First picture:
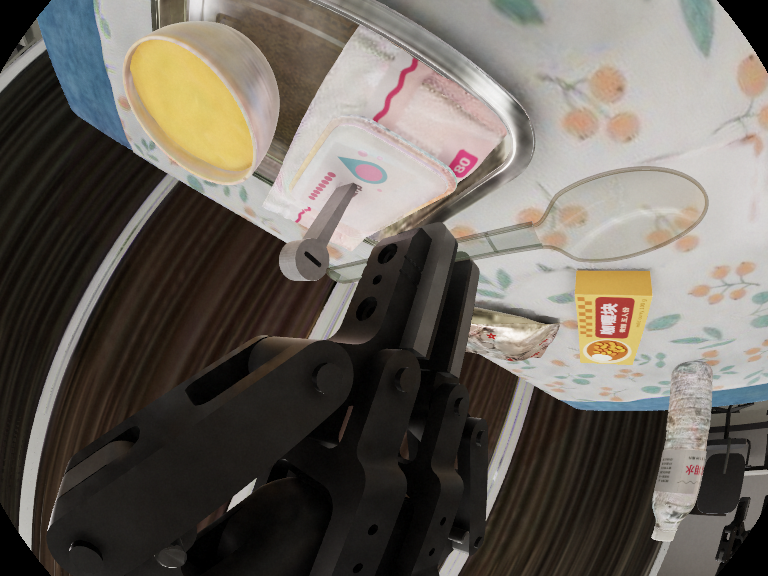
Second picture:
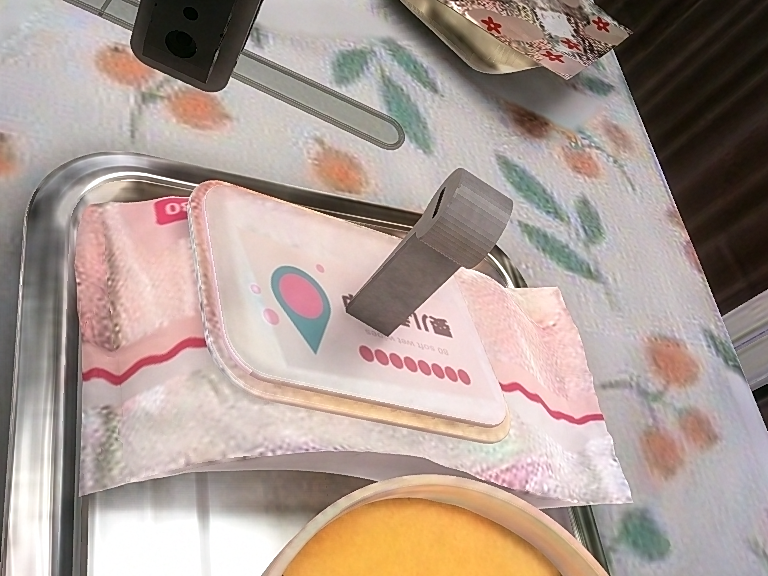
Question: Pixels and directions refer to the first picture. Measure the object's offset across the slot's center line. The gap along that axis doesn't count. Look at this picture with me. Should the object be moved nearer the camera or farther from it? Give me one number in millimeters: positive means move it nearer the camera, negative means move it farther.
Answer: -2.3 mm

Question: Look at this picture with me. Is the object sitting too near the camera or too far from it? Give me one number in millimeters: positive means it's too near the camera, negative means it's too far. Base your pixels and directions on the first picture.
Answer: +2.3 mm

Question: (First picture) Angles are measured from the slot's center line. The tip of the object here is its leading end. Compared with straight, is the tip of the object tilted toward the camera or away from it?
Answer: The tip is tilted 2.2° away from the camera.

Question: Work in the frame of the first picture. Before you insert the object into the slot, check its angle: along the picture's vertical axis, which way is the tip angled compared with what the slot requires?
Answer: Down

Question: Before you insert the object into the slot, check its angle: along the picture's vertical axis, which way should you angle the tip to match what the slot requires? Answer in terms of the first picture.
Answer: Up

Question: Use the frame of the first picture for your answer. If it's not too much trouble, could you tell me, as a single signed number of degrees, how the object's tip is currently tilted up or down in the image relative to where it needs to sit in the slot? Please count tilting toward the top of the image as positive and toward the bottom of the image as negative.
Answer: -8.3°

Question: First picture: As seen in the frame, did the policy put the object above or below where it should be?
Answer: Below

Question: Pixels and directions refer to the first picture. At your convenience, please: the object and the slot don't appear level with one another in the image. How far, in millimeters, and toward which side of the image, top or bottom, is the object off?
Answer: Toward the bottom, 8.2 mm

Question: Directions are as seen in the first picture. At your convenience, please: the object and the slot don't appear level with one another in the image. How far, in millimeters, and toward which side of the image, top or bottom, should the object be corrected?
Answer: Toward the top, 8.2 mm
